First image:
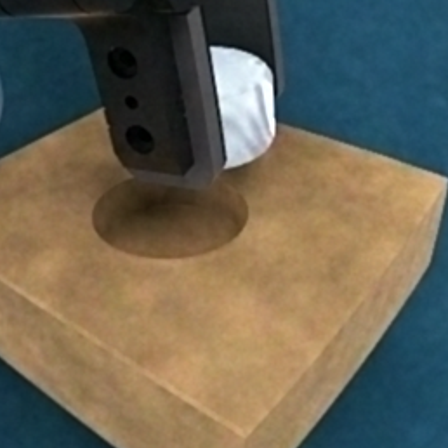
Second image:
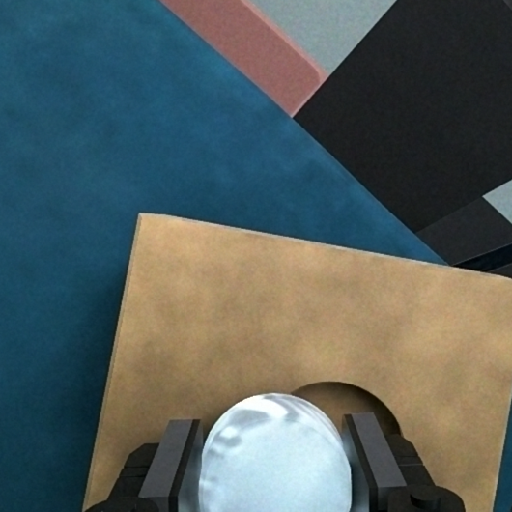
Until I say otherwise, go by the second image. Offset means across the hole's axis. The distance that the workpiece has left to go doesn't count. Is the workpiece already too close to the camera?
Yes
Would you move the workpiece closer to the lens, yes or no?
No
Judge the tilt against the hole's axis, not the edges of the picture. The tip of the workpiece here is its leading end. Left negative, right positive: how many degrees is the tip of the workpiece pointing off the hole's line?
-4°
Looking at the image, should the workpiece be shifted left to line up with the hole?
No
